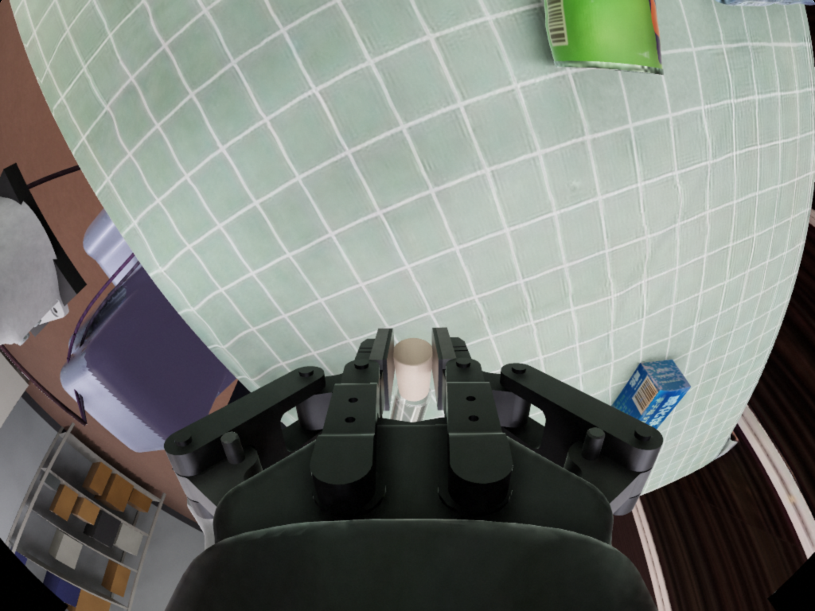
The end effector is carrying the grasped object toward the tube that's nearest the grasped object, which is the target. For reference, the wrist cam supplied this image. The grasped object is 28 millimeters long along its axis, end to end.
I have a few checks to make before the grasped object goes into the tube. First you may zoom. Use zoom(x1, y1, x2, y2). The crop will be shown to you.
zoom(380, 330, 480, 430)
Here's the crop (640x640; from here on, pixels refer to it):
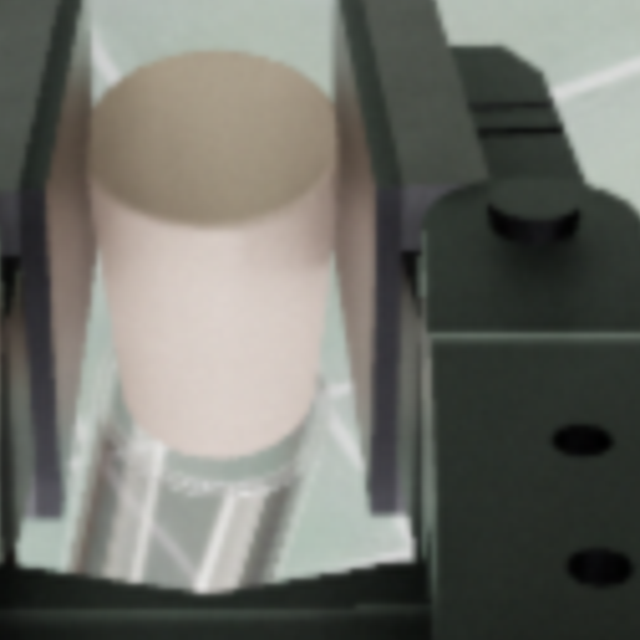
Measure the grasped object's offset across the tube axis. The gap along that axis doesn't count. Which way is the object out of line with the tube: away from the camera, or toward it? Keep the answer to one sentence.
It is out of line toward the camera.
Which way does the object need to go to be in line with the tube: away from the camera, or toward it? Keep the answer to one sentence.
It needs to go away from the camera.
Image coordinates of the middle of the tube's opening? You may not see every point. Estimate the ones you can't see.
[214, 393]
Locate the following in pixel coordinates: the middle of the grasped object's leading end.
[219, 386]
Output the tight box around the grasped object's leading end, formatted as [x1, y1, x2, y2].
[122, 314, 316, 462]
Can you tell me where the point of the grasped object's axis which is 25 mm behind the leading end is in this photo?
[213, 161]
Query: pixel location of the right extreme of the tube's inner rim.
[317, 419]
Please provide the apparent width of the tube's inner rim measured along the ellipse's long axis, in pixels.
210 px
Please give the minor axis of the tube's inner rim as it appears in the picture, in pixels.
161 px
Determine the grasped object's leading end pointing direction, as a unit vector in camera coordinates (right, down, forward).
[0.03, 0.81, 0.59]
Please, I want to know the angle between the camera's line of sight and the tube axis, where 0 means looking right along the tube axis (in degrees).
39.7 degrees
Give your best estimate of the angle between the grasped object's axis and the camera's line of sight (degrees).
40.1 degrees
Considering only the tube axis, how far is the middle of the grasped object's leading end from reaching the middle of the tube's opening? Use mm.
3 mm
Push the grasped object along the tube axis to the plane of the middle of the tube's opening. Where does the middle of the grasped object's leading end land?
[213, 409]
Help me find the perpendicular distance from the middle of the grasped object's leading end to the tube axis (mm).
2 mm
